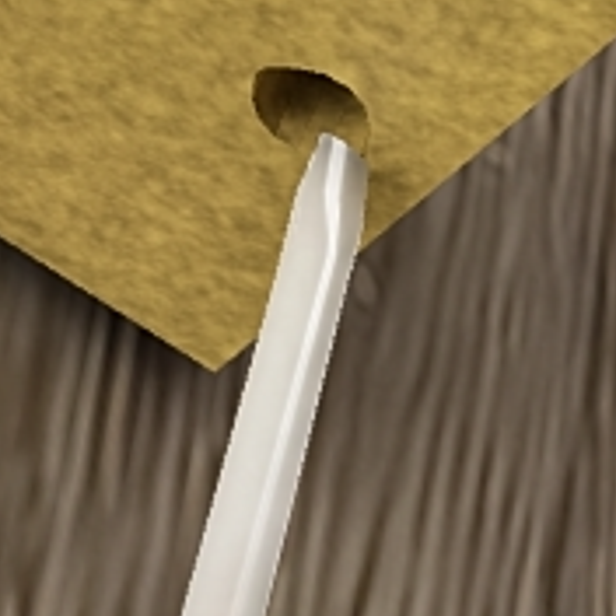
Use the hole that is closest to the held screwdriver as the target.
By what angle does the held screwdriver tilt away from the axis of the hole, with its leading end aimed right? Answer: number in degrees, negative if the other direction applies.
-6
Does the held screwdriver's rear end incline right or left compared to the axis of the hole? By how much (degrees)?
6° right
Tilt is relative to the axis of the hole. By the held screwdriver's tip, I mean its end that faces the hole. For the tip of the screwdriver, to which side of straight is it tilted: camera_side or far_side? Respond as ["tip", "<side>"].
["tip", "far_side"]
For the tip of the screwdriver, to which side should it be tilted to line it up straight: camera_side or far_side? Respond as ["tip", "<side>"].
["tip", "camera_side"]
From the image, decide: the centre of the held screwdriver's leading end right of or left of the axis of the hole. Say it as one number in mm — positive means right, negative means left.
3.5
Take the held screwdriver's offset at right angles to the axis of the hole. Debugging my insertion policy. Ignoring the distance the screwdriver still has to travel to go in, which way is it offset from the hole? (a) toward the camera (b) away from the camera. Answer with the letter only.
b
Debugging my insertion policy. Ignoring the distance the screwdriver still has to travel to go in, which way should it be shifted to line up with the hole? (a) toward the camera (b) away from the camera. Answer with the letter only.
a
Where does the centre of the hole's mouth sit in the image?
(311, 112)
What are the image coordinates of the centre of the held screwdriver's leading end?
(345, 150)
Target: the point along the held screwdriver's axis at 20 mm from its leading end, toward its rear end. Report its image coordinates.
(296, 335)
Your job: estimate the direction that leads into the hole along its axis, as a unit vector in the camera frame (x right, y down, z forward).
[0.29, -0.71, 0.64]
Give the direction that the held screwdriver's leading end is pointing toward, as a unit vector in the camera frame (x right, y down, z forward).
[0.14, -0.62, 0.77]
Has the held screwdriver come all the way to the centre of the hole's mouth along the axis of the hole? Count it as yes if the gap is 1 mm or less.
Yes
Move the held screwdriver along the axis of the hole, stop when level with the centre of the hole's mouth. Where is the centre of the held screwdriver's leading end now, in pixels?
(348, 143)
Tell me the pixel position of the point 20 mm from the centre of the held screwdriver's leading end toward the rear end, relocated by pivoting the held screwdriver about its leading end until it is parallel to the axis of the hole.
(255, 355)
